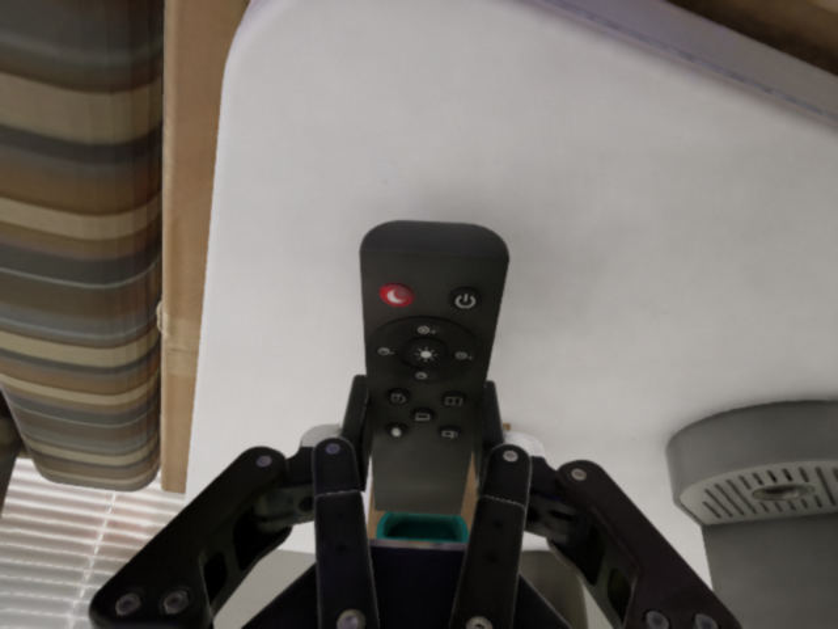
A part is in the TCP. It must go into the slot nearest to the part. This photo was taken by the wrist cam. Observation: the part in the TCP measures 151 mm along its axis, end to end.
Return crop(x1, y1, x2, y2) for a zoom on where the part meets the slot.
crop(270, 280, 610, 620)
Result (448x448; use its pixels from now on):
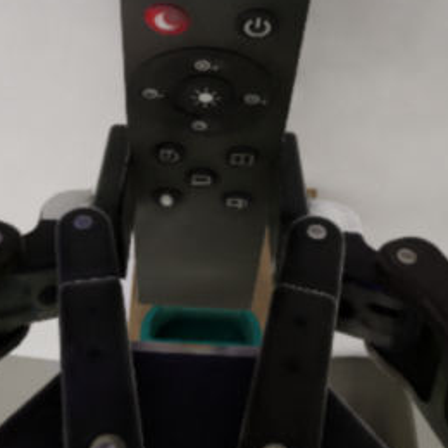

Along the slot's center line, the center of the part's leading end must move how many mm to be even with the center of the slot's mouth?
Unclear when looking along the axis: about 18 to 50 mm. A look from the side would help.

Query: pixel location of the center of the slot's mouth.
(201,320)

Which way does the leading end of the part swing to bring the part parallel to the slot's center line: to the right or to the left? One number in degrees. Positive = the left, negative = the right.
-1

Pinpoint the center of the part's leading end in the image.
(195,289)

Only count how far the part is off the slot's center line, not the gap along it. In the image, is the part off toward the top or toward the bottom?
Top

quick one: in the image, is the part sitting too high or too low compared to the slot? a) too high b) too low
a

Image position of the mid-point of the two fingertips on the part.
(202,153)

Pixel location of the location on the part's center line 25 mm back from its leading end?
(197,253)

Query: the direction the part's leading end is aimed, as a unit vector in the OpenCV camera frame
[-0.03, 0.68, 0.73]

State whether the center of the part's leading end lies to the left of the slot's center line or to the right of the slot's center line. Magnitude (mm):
left, 2.9 mm

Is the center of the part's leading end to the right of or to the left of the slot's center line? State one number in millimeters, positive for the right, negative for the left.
-2.9

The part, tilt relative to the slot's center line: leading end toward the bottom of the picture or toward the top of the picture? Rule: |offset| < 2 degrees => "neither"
down

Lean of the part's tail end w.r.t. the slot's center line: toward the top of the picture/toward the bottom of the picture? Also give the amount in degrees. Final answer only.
up, 9 degrees

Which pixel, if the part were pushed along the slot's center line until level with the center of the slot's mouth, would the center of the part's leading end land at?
(193,315)
